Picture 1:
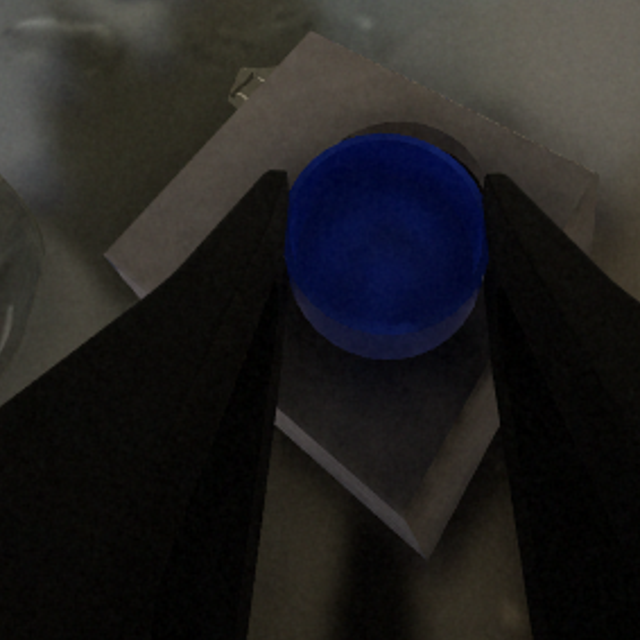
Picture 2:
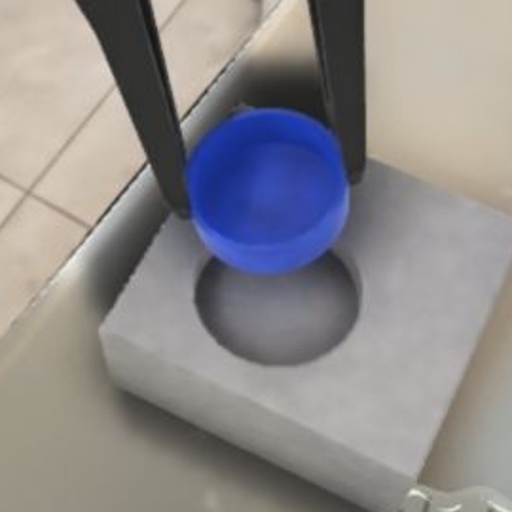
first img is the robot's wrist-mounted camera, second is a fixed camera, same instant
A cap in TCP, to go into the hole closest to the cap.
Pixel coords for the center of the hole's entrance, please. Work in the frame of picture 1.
(394, 202)
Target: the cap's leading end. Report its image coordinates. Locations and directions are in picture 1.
(384, 258)
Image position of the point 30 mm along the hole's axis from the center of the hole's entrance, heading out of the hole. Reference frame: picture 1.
(367, 98)
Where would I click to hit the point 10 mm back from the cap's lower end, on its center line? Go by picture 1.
(385, 227)
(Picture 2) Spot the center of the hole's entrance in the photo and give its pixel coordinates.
(277, 287)
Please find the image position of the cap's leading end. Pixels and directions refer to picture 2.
(271, 207)
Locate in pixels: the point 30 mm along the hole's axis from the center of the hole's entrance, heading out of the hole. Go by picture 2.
(286, 208)
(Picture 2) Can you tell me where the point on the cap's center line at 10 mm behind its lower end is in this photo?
(265, 180)
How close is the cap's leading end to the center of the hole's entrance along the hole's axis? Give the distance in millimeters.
7.7 mm
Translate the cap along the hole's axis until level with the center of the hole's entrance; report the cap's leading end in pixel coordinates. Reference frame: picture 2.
(269, 226)
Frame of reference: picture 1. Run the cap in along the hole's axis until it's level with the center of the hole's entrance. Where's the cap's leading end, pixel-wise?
(391, 280)
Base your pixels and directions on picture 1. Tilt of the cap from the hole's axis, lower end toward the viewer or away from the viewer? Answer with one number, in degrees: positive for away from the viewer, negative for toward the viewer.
2
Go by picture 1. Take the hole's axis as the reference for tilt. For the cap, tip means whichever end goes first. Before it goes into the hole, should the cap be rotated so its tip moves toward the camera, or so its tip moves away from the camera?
It should be rotated so its tip moves toward the camera.
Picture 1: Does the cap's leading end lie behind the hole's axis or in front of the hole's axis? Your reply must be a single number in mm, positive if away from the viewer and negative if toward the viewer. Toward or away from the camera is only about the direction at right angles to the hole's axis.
-12.6
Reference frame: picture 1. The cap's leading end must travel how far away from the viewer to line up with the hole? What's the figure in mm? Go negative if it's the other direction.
12.6
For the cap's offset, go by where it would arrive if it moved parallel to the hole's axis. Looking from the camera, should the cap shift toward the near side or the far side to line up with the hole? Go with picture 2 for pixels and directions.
Near side
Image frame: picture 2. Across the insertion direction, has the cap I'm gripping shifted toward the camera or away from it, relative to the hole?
It has shifted away from the camera.
